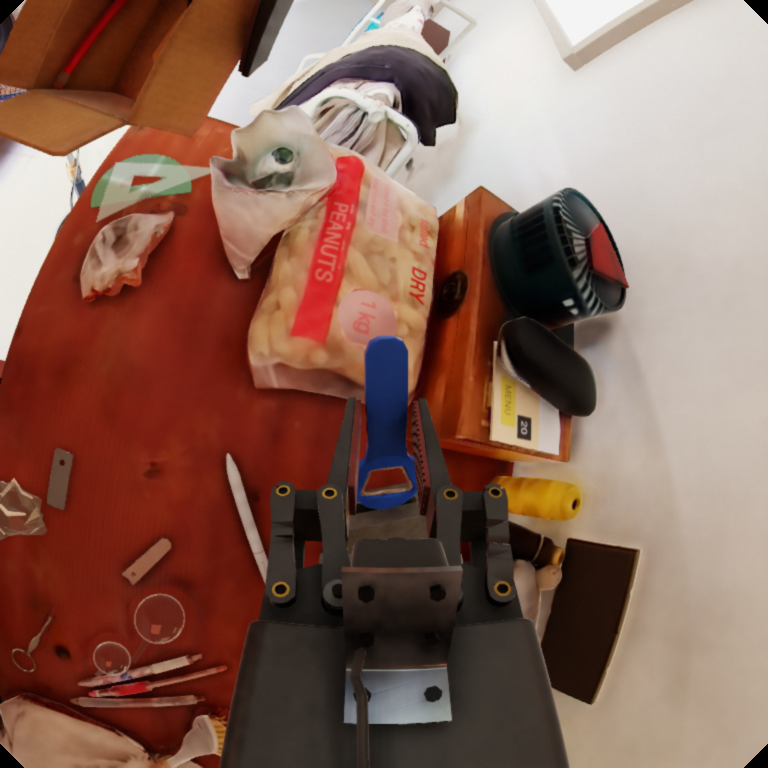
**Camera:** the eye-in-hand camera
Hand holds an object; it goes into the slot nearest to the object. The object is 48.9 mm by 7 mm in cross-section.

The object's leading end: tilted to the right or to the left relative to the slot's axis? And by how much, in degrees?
Right, 1°
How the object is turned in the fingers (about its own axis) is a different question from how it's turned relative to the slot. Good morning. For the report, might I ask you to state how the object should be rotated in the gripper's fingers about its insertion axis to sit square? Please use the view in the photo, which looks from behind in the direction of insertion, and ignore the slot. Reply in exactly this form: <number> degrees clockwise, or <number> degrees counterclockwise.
10 degrees clockwise
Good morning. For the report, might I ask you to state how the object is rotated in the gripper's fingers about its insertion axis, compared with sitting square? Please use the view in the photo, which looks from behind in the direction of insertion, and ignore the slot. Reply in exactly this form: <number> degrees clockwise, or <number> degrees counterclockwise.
10 degrees counterclockwise
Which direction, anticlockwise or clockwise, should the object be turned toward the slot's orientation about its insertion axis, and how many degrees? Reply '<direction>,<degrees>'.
anticlockwise,6
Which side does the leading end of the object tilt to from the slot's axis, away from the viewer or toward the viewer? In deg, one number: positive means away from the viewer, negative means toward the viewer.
1
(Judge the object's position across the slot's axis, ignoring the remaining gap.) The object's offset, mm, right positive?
2.8 mm
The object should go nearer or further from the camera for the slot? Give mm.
Further, 10.0 mm.
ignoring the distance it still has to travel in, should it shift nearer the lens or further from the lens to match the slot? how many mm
further from the lens, 10.0 mm
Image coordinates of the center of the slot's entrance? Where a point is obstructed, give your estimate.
(382, 504)
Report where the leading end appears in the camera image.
(386, 506)
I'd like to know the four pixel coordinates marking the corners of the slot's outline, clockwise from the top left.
(346, 505), (413, 493), (417, 501), (349, 514)
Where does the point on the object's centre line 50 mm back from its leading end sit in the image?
(386, 450)
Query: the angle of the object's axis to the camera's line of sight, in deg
46°
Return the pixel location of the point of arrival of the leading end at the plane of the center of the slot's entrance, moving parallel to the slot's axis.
(386, 513)
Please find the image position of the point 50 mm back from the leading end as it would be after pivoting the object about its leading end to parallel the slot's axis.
(387, 449)
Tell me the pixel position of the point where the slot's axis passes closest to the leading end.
(382, 497)
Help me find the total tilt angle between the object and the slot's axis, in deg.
1°
